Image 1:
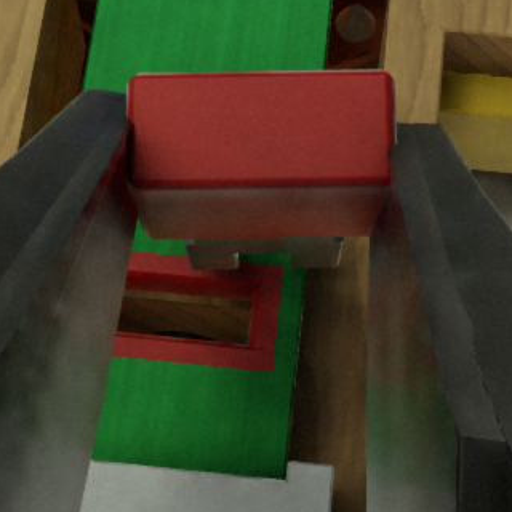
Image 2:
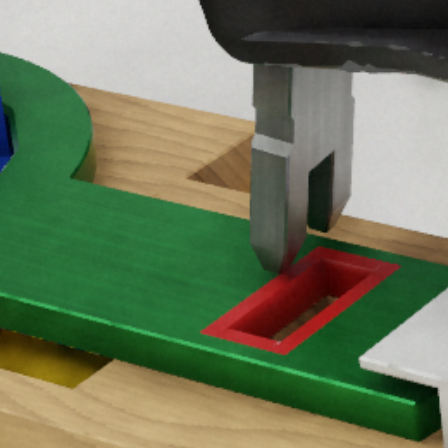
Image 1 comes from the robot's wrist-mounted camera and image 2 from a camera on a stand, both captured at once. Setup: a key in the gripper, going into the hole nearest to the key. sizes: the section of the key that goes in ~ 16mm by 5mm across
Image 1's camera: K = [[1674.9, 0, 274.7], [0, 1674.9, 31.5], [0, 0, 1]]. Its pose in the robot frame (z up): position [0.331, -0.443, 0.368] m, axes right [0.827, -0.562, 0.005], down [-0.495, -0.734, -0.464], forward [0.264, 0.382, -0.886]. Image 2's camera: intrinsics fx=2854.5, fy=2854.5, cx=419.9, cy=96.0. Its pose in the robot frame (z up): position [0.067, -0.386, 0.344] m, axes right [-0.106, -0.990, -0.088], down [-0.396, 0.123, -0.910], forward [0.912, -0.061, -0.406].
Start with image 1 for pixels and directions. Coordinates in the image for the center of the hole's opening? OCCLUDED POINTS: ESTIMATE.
[172, 307]
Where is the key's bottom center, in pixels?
[264, 253]
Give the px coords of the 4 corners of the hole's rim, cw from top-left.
[97, 271], [256, 287], [249, 344], [88, 328]
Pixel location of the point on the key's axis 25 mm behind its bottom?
[263, 202]
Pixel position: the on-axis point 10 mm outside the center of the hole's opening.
[168, 277]
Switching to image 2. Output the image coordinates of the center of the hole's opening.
[302, 298]
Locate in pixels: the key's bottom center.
[299, 247]
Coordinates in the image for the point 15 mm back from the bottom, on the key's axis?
[303, 136]
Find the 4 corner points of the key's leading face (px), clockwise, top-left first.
[256, 271], [316, 216], [341, 224], [282, 279]
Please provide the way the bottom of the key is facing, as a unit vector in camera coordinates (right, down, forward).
[-0.05, 0.88, 0.48]
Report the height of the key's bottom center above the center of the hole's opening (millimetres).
0.6 mm
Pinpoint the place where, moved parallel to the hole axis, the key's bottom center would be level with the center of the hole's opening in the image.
[300, 252]
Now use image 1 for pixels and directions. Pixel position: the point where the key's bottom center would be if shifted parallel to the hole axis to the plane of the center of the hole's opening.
[264, 255]
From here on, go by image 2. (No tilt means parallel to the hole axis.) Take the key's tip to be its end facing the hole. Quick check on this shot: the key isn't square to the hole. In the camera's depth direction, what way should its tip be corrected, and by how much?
Toward the camera, 5.2°
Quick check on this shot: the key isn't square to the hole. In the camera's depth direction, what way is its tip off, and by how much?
Away from the camera, 5.2°
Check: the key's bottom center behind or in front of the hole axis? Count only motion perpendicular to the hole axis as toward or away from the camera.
Behind
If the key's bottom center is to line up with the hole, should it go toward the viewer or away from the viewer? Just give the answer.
Toward
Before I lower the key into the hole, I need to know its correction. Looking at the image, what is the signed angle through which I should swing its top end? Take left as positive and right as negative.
7.3°
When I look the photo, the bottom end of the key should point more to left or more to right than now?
right
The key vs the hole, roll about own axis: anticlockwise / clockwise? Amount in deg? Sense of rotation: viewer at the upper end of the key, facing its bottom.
Anticlockwise, 6.7°
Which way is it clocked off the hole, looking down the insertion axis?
Counterclockwise
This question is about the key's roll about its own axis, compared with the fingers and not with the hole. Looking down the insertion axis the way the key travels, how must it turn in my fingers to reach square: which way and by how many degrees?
Clockwise, 7.1 degrees
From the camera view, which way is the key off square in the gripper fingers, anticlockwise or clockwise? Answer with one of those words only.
anticlockwise
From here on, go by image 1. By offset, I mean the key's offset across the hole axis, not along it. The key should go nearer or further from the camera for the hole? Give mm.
Nearer, 5.2 mm.
